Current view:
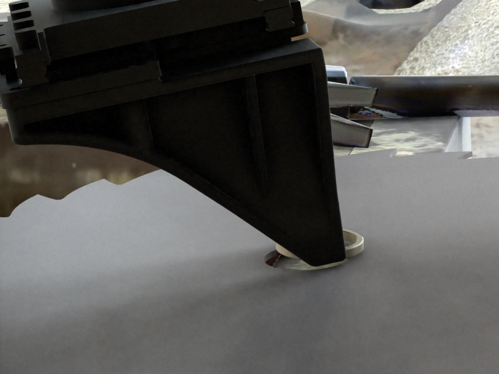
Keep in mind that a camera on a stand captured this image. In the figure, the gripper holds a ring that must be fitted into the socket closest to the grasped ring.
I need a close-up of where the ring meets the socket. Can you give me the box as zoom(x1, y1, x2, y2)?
zoom(190, 150, 410, 370)
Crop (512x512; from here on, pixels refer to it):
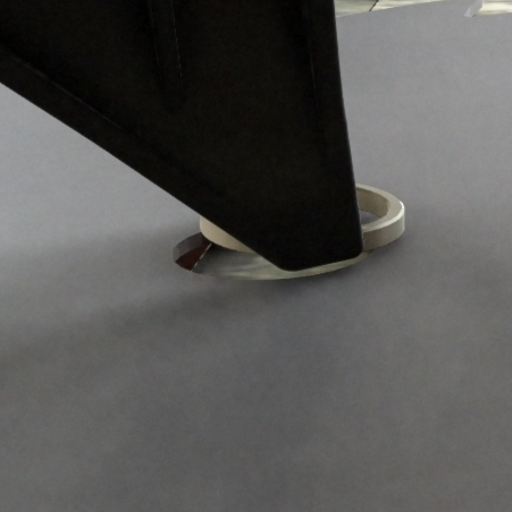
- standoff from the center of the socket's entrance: 1.6 mm
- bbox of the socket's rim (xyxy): [171, 218, 376, 280]
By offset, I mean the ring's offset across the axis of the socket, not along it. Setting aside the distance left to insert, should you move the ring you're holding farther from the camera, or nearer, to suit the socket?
Nearer
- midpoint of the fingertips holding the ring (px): (298, 233)
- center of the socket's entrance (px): (274, 248)
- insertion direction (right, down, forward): [0.07, 0.97, 0.25]
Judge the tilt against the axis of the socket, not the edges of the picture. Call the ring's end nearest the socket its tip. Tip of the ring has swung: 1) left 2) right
1
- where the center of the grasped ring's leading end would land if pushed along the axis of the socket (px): (303, 238)
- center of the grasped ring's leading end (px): (302, 228)
